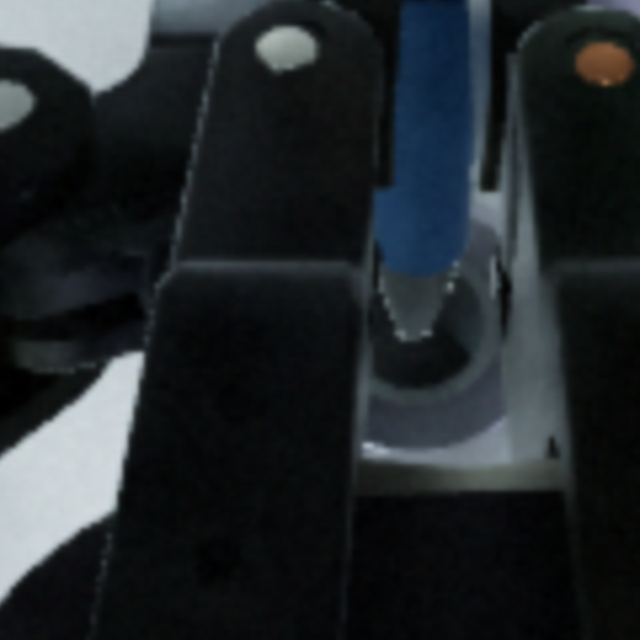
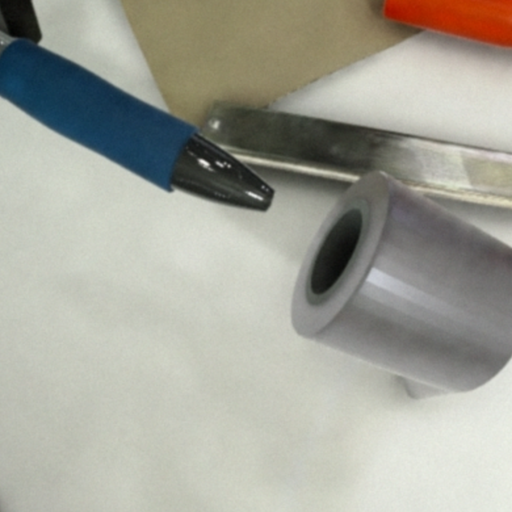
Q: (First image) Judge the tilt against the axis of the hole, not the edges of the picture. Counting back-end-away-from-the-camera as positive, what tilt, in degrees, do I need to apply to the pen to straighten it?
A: -14 degrees
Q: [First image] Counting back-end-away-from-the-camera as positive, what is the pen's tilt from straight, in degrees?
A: 14 degrees
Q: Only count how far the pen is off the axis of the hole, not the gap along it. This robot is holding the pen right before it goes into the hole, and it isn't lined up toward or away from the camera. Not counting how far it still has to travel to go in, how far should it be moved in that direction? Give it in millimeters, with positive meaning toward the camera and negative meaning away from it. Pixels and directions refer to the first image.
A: -7.8 mm
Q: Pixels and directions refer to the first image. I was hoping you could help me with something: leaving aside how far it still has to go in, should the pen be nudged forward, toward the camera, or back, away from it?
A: back
